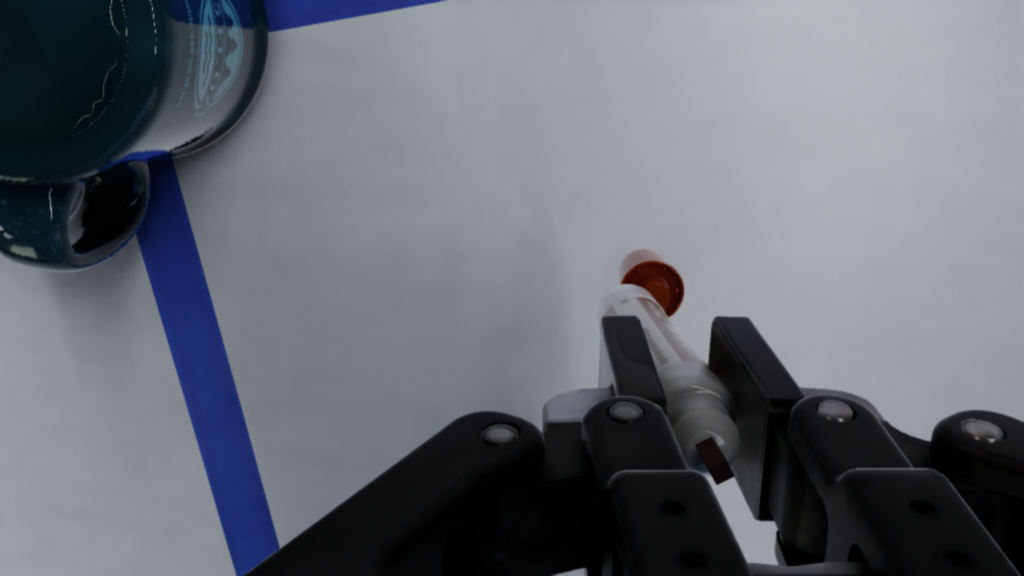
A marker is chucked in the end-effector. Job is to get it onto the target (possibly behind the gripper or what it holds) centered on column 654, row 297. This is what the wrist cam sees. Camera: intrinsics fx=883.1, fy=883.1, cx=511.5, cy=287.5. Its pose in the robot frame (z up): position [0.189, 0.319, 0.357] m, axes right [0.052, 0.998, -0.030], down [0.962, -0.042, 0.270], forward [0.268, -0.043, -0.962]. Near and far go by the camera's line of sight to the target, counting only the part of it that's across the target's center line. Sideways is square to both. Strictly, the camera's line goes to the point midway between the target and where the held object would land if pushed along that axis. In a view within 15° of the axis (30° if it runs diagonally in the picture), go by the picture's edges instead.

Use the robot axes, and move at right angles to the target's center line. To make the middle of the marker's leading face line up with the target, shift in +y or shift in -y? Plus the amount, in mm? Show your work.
Move right ≈ 8.9 mm, along [-0.32, 0.95, 0.00]
Move away from the camera ≈ -1.2 mm, along [0.95, 0.32, 0.00]
y: 8.9 × 0.95 + -1.2 × 0.32 = 8.1 mm
=> +y, 8.1 mm
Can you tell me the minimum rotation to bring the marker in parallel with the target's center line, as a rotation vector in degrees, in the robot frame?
[2, 5, 0]
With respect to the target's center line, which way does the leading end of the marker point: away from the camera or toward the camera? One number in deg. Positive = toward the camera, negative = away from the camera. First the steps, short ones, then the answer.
Leading end at [626, 315]
50 mm back along its center line: [655, 363]
If it were straight, that would be at [647, 382]
The difference has a component of 15.8 px toward the camera
At about 4.23 px/mm, that's 15.8 / 4.23 = 3.7 mm
Its back end leans asin(3.7 / 50) = 4° that way, so its leading end points away from the camera
=> -4
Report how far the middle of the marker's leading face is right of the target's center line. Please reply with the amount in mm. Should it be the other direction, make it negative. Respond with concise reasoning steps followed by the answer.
Leading end at [626, 315], target at [654, 297]
Gap along the axis ≈ 2.4 mm
Pushed straight on, it lands at [625, 312]
Its miss has a component of 32.3 px left
Scale that way ≈ 3.63 px/mm
Offset = 32.3 / 3.63 = 8.9 mm
=> -8.9
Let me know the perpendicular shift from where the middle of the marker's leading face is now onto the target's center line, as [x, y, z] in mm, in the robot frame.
[-4.0, 8.0, 0.0]
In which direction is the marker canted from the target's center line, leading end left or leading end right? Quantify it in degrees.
left, 4°
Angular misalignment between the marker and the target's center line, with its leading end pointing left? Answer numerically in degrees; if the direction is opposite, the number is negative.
+4
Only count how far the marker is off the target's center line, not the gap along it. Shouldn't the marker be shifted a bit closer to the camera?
Yes
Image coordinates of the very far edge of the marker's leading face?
[637, 344]
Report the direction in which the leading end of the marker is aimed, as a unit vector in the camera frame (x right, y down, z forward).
[0.00, -0.18, 0.98]
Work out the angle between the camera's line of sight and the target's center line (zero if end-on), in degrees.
18°
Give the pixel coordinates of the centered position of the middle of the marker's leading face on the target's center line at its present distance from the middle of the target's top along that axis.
[655, 300]
